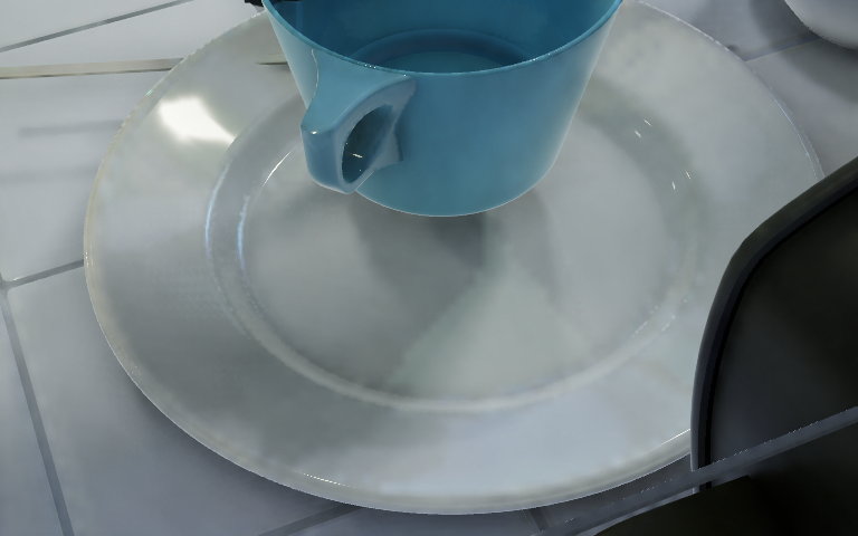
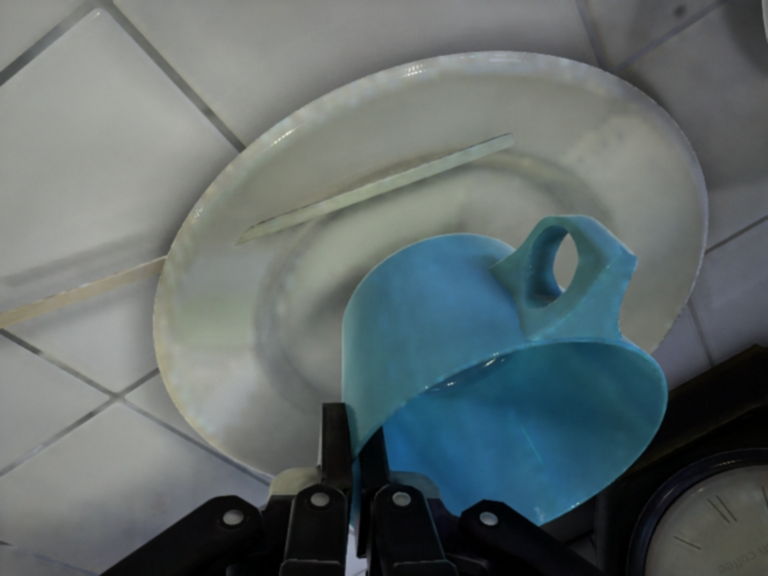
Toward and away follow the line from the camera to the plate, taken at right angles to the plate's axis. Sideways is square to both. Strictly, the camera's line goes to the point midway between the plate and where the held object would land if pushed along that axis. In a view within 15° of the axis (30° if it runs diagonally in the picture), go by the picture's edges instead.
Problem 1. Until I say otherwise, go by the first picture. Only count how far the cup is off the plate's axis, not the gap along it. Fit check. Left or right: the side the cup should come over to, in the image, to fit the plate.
Right
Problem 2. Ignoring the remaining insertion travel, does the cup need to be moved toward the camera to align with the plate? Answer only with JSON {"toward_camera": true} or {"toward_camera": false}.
{"toward_camera": true}
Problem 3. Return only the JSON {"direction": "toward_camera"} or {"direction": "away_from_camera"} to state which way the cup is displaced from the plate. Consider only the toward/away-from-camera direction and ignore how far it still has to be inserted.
{"direction": "away_from_camera"}
